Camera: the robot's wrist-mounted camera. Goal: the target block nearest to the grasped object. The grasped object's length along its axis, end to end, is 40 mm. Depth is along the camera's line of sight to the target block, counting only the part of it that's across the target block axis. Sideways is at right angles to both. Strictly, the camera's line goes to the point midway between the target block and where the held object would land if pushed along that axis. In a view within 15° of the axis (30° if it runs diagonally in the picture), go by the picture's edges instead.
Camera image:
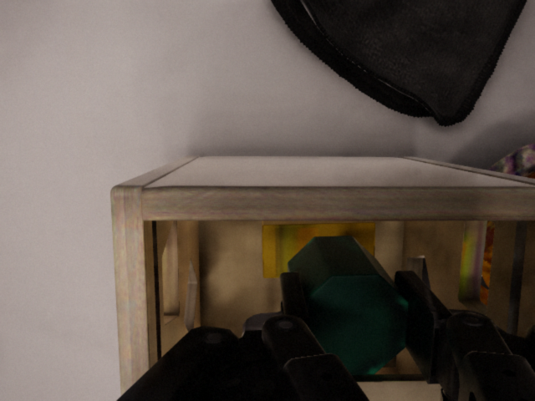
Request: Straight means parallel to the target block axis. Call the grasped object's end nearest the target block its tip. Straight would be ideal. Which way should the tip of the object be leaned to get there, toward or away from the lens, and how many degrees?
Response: Away from the lens, 4°

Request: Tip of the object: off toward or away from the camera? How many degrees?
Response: Toward, 4°

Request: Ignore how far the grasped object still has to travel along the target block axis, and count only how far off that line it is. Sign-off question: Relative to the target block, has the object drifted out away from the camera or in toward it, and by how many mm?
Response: In toward the camera, 2.1 mm

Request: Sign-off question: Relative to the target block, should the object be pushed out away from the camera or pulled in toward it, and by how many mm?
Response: Out away from the camera, 2.1 mm

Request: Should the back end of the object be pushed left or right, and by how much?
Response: Right, 2°
